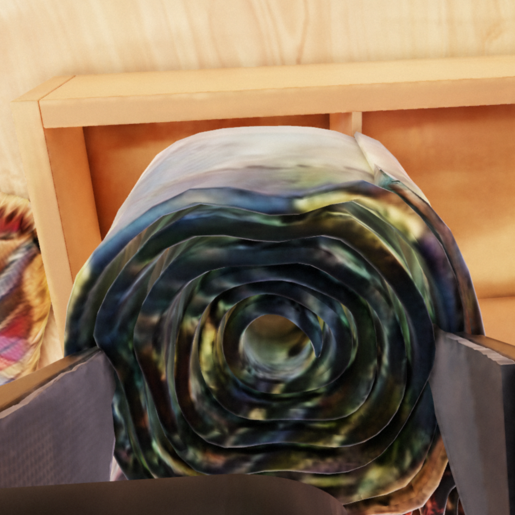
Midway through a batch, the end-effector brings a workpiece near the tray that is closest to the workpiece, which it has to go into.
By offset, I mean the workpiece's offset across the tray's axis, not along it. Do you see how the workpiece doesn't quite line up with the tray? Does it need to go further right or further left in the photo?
It needs to go further left.
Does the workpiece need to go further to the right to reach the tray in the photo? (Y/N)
N
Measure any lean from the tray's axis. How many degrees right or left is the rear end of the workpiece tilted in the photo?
3.1° left.
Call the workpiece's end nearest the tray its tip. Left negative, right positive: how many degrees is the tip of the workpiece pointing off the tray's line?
3.1°
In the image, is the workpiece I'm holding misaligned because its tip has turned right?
Yes
